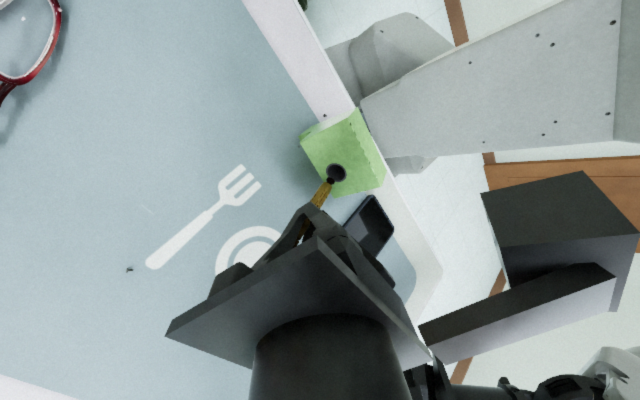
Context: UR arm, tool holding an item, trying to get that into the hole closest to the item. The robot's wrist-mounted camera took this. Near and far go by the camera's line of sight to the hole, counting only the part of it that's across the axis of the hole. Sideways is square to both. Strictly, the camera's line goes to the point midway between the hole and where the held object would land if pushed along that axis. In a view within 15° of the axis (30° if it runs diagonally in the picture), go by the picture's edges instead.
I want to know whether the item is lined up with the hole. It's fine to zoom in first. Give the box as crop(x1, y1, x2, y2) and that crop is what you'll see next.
crop(290, 120, 390, 220)
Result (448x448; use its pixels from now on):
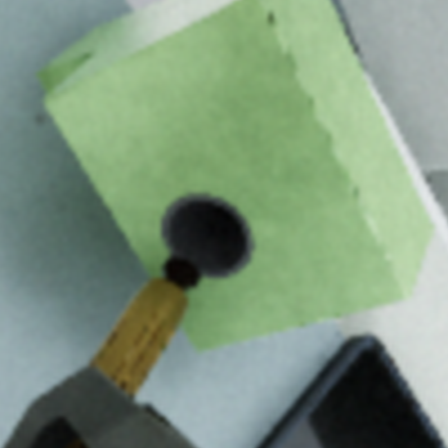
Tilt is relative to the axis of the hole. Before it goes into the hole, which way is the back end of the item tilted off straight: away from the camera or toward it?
The back end is tilted 18° away from the camera.
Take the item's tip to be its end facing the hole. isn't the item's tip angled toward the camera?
yes
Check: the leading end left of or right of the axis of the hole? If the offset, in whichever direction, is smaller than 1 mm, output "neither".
neither
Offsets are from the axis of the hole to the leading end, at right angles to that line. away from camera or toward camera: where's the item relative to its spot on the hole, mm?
away from camera, 9 mm
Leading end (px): (183, 269)
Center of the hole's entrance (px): (206, 237)
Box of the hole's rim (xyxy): [168, 200, 246, 272]
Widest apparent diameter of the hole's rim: 82 px
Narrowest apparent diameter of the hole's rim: 66 px
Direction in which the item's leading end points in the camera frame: [0.49, -0.75, 0.45]
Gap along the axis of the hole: 1 mm
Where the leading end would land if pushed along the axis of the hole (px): (185, 266)
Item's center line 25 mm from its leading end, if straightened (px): (135, 342)
